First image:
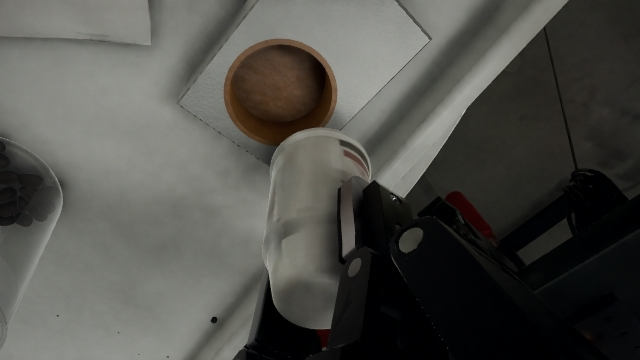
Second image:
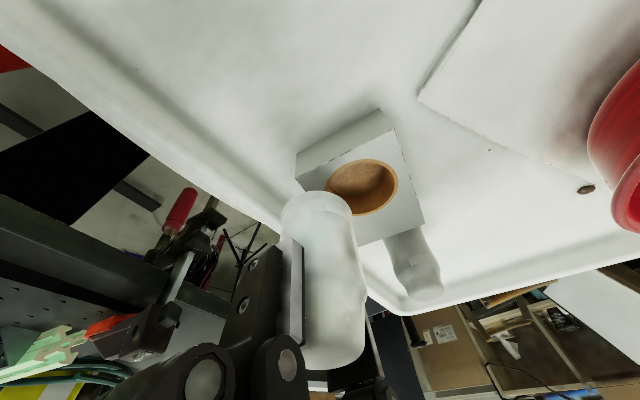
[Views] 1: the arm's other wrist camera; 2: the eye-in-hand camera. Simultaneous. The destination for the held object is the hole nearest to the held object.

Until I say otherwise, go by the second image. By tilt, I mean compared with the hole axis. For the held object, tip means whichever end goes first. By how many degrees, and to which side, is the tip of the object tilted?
2° to the left
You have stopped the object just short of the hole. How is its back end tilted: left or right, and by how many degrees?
Right, 2°
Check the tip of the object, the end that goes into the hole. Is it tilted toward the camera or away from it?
Away from it
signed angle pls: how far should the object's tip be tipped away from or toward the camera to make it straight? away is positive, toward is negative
-7°
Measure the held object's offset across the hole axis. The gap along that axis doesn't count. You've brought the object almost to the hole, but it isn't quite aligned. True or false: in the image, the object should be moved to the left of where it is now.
False
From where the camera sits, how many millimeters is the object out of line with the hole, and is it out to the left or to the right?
31.2 mm, to the left
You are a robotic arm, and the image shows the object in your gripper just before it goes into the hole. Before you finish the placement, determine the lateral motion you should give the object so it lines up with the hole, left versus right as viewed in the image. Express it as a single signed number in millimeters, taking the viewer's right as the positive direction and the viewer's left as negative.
+31.2 mm
